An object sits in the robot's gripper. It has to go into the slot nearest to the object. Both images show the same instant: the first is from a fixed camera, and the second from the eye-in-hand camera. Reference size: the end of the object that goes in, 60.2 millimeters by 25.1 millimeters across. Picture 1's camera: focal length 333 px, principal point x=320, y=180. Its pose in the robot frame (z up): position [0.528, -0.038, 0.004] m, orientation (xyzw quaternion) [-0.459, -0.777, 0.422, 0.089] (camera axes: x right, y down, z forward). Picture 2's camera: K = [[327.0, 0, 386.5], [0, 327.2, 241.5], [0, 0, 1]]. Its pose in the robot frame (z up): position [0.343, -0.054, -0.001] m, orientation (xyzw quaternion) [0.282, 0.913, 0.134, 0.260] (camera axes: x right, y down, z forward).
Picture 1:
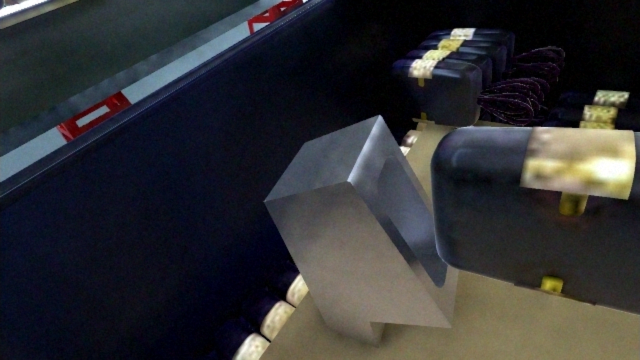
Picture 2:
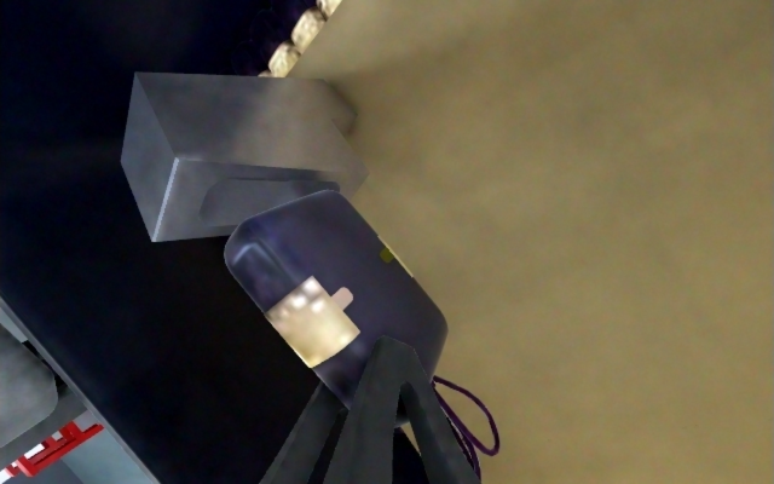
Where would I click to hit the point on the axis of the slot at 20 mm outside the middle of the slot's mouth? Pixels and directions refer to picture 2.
x=300, y=238

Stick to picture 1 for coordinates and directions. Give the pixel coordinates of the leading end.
x=436, y=199

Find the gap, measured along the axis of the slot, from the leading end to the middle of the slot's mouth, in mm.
9.5 mm

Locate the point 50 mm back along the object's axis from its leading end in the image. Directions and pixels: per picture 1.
x=598, y=224

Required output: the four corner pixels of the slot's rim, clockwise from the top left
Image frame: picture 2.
x=212, y=176, x=346, y=182, x=321, y=219, x=193, y=227

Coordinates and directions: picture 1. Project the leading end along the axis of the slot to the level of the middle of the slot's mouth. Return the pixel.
x=413, y=203

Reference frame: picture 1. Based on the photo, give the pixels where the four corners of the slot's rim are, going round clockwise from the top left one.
x=390, y=146, x=450, y=246, x=442, y=296, x=372, y=192

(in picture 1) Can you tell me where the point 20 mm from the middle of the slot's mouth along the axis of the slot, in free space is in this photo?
x=467, y=217

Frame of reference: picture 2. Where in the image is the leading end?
x=280, y=210

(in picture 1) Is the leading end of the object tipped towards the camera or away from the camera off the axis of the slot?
towards

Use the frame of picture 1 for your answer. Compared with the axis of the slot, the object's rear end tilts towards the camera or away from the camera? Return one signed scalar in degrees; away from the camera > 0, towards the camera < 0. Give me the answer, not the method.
+8

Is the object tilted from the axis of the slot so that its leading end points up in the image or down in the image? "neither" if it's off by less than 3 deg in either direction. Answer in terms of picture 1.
up

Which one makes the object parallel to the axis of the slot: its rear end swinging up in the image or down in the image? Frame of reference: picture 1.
up

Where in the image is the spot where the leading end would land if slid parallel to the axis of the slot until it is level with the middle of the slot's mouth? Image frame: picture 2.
x=270, y=193

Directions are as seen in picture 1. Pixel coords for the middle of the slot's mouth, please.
x=417, y=223

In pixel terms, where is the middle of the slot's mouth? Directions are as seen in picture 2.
x=278, y=202

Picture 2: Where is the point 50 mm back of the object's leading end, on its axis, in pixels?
x=362, y=308

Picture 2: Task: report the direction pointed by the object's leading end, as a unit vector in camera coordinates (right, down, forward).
[-0.64, -0.77, 0.00]

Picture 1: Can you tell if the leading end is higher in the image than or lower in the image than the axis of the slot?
higher

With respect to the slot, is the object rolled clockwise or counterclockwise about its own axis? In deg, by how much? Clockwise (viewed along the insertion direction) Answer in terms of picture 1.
clockwise, 3 deg

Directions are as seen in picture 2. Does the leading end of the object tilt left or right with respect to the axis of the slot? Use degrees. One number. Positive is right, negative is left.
-10

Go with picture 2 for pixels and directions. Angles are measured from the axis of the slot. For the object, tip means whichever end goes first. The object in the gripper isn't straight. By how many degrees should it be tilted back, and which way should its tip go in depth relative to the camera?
18°, tip away from the camera

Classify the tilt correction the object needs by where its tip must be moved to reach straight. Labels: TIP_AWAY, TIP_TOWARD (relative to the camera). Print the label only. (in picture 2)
TIP_AWAY
